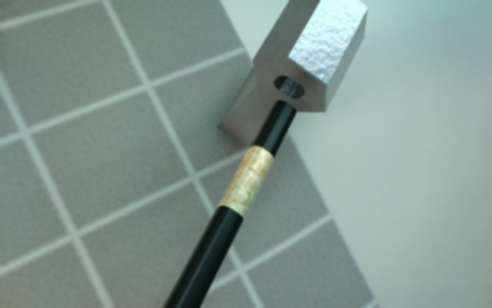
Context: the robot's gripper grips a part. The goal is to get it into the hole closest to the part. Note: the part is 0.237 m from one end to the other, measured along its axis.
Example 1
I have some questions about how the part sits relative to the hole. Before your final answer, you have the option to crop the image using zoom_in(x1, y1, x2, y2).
zoom_in(220, 20, 360, 160)
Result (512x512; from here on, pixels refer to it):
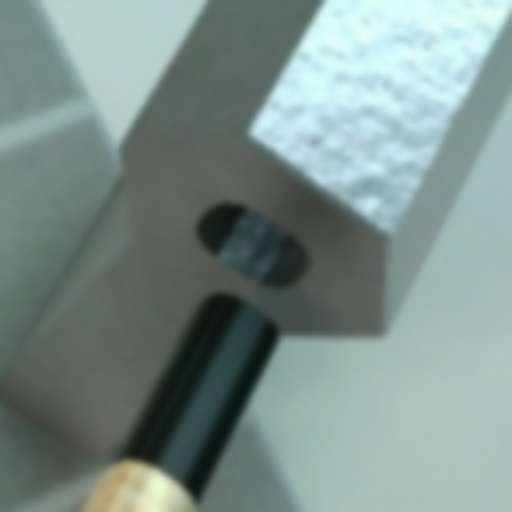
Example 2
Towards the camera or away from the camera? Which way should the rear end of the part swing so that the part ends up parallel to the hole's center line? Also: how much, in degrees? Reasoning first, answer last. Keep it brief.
Leading end at x=237, y=322
10 mm back along its center line: x=192, y=411
If it were straight, that would be at x=184, y=420
The difference has a component of 9.7 px towards the camera
At about 5.49 px/mm, that's 9.7 / 5.49 = 1.8 mm
Its rear end leans asin(1.8 / 10) = 10° that way, so its leading end points away from the camera
Answer: away, 10°
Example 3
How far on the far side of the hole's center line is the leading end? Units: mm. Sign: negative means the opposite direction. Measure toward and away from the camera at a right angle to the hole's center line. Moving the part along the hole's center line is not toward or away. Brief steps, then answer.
Leading end at x=237, y=322, hole at x=252, y=246
Gap along the axis ≈ 6.0 mm
Pushed straight in, it lands at x=268, y=266
Its miss has a component of 9.6 px away from the camera
Scale that way ≈ 6.34 px/mm
Offset = 9.6 / 6.34 = 1.5 mm
Answer: 1.5
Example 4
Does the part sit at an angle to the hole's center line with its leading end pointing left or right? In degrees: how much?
left, 1°
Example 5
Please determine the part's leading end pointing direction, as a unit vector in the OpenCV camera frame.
[0.40, -0.74, 0.53]
